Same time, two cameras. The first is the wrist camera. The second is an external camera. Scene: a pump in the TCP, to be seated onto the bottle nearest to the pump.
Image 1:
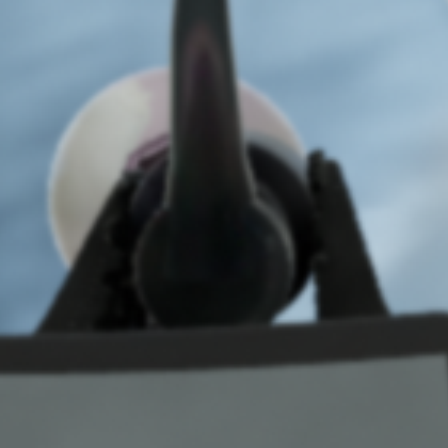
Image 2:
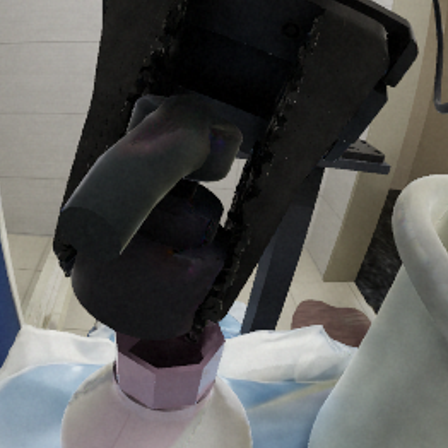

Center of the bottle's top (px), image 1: [185, 198]
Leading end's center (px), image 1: [237, 219]
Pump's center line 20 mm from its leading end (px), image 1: [219, 239]
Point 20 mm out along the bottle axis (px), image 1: [188, 201]
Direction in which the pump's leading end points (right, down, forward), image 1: [0.20, -0.04, 0.98]
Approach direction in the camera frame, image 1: [-0.01, 0.06, 1.00]
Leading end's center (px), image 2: [138, 288]
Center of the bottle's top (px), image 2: [168, 330]
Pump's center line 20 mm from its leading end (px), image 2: [165, 211]
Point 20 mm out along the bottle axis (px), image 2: [176, 257]
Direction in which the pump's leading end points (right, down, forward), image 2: [-0.32, 0.85, 0.42]
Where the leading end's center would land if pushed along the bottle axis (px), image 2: [137, 309]
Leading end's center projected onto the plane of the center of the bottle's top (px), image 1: [234, 217]
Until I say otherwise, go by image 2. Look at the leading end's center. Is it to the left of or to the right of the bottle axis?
Left
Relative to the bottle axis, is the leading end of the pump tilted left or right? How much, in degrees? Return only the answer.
14° left
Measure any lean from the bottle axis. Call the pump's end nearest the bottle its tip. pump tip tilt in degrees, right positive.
-14
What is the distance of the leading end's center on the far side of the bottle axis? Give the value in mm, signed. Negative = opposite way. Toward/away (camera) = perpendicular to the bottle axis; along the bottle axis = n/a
+6
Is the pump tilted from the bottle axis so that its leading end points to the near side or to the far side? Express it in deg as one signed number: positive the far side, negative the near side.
-2
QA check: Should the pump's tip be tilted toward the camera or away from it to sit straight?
The tip should be tilted 2° away from the camera.
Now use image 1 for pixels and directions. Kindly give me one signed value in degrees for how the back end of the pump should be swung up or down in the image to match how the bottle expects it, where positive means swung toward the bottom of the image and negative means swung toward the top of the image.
-6°
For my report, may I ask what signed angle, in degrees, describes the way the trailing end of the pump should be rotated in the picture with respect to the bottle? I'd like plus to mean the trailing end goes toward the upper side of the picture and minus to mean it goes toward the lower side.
+6°
